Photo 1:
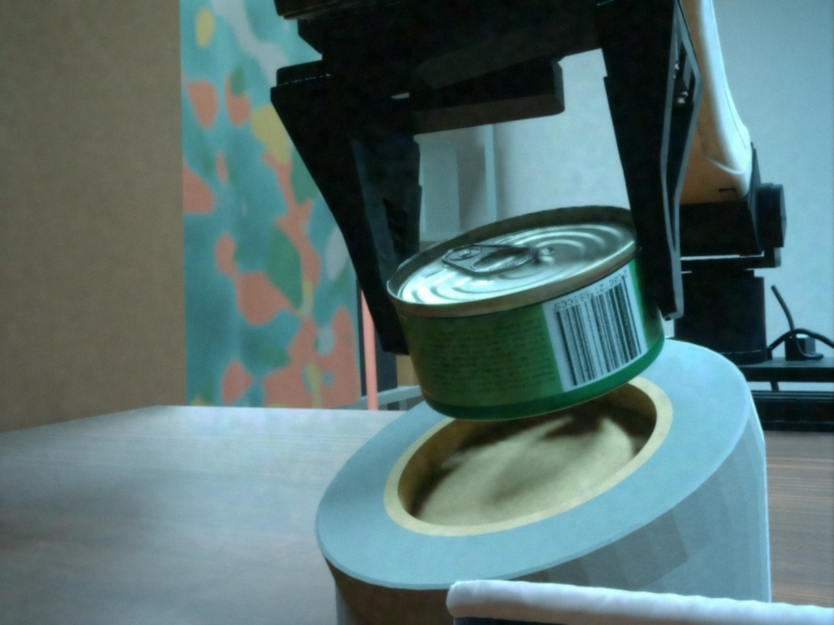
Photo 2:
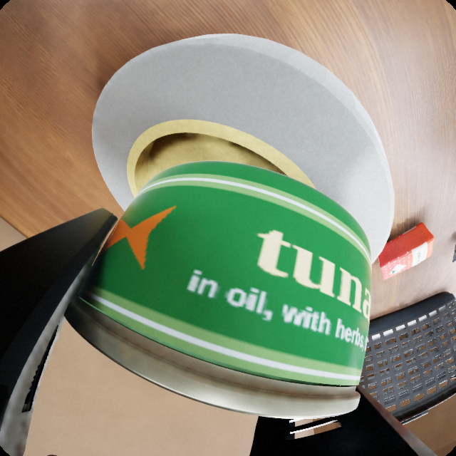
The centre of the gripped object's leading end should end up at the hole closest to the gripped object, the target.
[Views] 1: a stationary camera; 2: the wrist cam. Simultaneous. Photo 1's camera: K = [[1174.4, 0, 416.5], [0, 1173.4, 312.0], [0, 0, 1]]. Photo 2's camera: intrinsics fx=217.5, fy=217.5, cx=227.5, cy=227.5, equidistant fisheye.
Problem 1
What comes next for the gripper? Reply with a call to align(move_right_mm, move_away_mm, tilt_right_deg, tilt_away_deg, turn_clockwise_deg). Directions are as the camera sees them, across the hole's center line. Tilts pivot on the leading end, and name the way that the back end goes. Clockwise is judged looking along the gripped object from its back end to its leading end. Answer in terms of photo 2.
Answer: align(-14.7, 13.8, -5, 0, 0)
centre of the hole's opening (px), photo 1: (523, 445)
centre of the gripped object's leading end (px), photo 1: (541, 365)
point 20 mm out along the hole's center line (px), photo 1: (500, 384)
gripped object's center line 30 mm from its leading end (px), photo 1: (517, 271)
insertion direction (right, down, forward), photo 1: [0.35, 0.88, 0.31]
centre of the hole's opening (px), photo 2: (214, 219)
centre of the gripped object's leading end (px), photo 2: (244, 253)
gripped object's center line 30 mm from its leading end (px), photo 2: (213, 348)
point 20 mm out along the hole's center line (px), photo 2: (190, 261)
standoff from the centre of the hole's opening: 14.7 mm
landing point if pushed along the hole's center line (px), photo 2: (259, 218)
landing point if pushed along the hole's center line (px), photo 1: (557, 408)

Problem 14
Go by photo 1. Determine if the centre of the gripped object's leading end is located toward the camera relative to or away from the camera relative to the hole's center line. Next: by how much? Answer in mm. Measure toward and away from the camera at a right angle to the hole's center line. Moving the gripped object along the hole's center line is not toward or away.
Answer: away, 15.4 mm

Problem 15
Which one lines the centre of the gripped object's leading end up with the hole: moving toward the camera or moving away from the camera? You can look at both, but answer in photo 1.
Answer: toward
